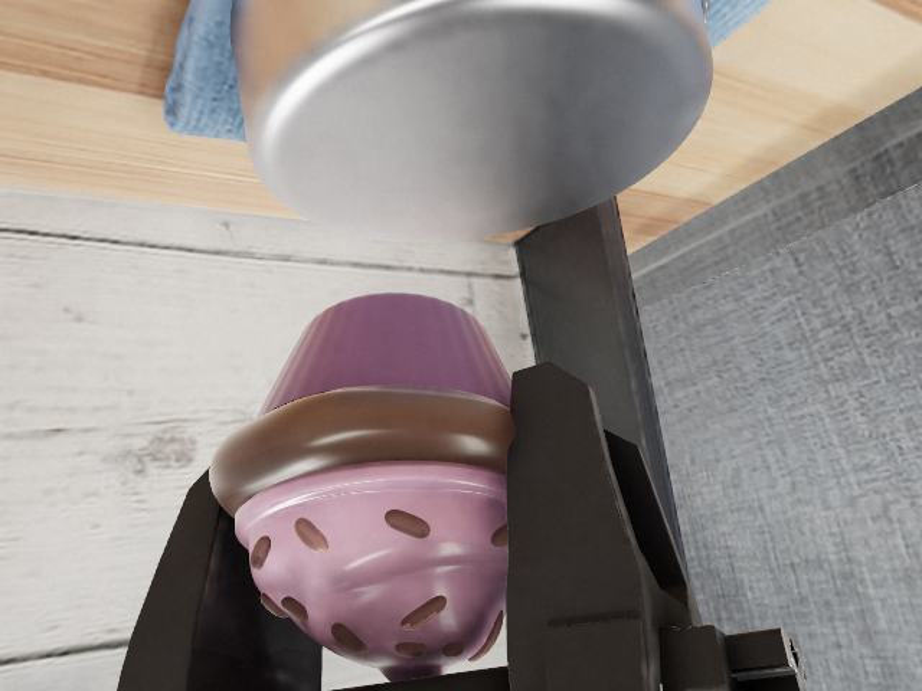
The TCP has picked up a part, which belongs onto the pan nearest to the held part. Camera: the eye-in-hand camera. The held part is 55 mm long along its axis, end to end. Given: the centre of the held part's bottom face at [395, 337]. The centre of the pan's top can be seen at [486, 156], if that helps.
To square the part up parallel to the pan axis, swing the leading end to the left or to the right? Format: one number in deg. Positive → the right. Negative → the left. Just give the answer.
-6

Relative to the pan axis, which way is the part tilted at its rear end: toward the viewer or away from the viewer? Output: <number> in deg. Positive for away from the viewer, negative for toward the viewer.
-14

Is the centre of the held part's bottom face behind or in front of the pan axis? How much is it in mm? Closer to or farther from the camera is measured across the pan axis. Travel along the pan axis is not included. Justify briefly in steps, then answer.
Leading end at [395, 337], pan at [486, 156]
Gap along the axis ≈ 38.0 mm
Pushed straight on, it lands at [368, 136]
Its miss has a component of 38.7 px toward the viewer
Scale that way ≈ 2.74 px/mm
Offset = 38.7 / 2.74 = 14.1 mm
So: 14.1 mm in front

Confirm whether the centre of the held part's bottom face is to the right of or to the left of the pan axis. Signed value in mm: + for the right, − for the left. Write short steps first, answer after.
Leading end at [395, 337], pan at [486, 156]
Gap along the axis ≈ 38.0 mm
Pushed straight on, it lands at [368, 136]
Its miss has a component of 113.1 px to the left
Scale that way ≈ 5.31 px/mm
Offset = 113.1 / 5.31 = 21.3 mm
So: -21.3

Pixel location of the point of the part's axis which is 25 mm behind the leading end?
[394, 480]

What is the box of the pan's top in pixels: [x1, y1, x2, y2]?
[263, 7, 703, 246]

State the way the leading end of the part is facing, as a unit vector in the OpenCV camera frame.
[-0.03, -0.87, 0.49]

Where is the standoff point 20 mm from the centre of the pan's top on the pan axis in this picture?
[503, 250]

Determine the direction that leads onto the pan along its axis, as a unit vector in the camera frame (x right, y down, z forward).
[-0.15, -0.95, 0.27]
